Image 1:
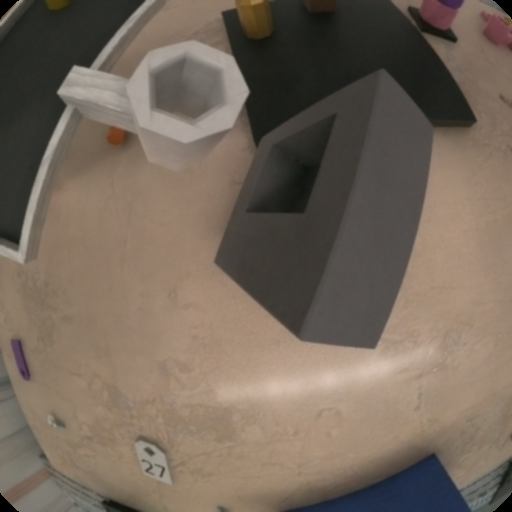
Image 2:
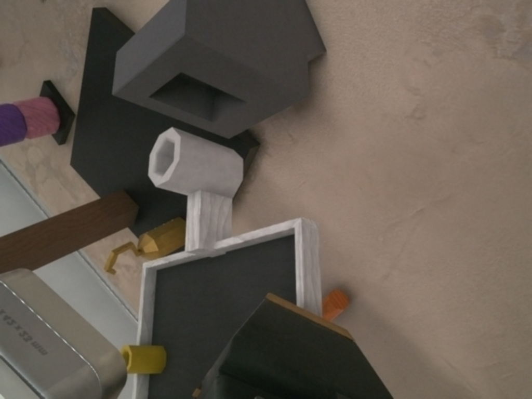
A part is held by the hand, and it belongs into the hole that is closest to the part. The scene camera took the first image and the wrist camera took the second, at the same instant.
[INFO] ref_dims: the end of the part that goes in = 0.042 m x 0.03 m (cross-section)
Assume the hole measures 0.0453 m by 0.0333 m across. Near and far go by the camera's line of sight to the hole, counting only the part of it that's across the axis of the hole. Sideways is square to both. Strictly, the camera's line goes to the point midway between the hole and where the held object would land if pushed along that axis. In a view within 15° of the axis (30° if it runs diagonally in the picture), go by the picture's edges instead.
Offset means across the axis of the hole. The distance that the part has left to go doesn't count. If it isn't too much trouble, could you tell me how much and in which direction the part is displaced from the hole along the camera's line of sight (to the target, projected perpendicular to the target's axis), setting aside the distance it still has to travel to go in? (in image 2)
5 mm away from the camera
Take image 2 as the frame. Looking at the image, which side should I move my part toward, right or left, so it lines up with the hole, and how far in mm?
Left, 1 mm
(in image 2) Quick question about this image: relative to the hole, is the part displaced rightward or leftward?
It's displaced rightward.
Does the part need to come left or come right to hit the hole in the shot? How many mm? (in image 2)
Left, 1 mm
